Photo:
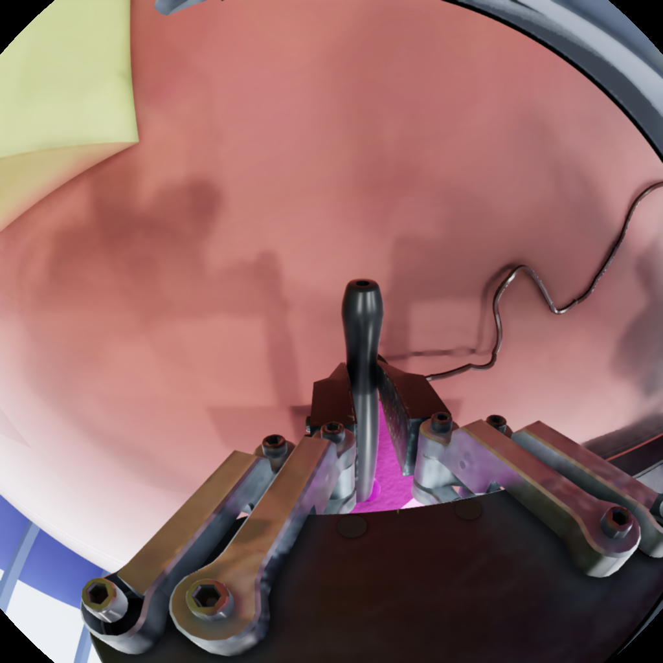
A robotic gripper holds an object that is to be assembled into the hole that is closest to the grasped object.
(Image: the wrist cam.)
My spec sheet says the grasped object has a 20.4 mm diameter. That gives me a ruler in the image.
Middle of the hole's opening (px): (364, 488)
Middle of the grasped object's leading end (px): (357, 490)
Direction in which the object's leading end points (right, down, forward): [0.05, 0.85, 0.52]
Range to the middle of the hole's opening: 21.2 cm
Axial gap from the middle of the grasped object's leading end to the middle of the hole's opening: 3.5 mm
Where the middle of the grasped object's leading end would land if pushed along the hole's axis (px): (357, 493)
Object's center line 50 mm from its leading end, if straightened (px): (358, 448)
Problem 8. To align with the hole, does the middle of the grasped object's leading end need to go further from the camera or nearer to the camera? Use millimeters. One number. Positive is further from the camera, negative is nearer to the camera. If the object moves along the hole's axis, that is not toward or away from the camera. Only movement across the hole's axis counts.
3.9
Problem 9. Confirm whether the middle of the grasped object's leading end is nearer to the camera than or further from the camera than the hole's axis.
Nearer
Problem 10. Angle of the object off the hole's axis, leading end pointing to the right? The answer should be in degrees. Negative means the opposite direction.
-0.5
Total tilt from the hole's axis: 0.5 degrees
